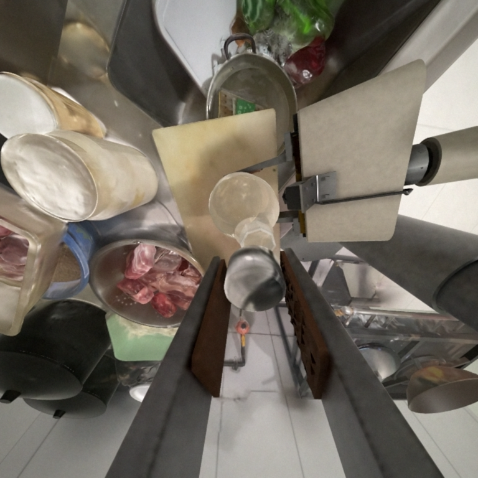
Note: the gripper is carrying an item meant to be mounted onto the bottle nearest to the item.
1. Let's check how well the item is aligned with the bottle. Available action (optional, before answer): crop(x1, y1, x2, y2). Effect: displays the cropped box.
crop(200, 200, 310, 310)
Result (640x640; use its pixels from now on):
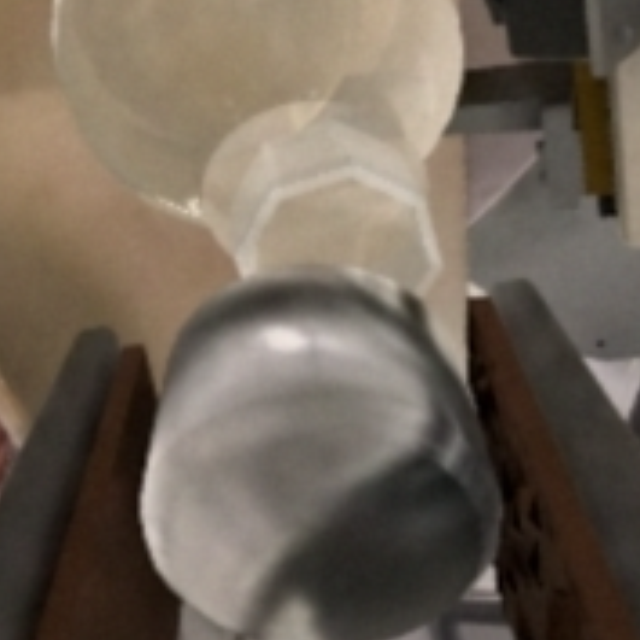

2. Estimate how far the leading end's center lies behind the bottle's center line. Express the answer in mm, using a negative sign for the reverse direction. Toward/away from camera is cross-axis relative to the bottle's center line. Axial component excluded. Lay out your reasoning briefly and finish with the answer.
Leading end at (312, 388), bottle at (340, 263)
Gap along the axis ≈ 17.7 mm
Pushed straight on, it lands at (294, 301)
Its miss has a component of 25.4 px away from the viewer
Scale that way ≈ 7.32 px/mm
Offset = 25.4 / 7.32 = 3.5 mm
Final answer: 3.5

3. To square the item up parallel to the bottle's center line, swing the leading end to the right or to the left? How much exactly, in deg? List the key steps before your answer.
Leading end at (312, 388)
20 mm back along its center line: (320, 550)
If it were straight, that would be at (341, 536)
The difference has a component of 24.6 px to the left
At about 12.39 px/mm, that's 24.6 / 12.39 = 2.0 mm
Its back end leans asin(2.0 / 20) = 6° that way, so its leading end points to the right
Final answer: Left, 6°

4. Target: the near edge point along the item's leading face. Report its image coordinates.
(276, 266)

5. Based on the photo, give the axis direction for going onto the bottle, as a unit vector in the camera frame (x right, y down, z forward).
[-0.03, -0.42, 0.91]

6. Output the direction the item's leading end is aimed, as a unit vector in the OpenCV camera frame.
[0.05, -0.49, 0.87]

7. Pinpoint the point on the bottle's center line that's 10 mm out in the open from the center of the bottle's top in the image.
(354, 306)
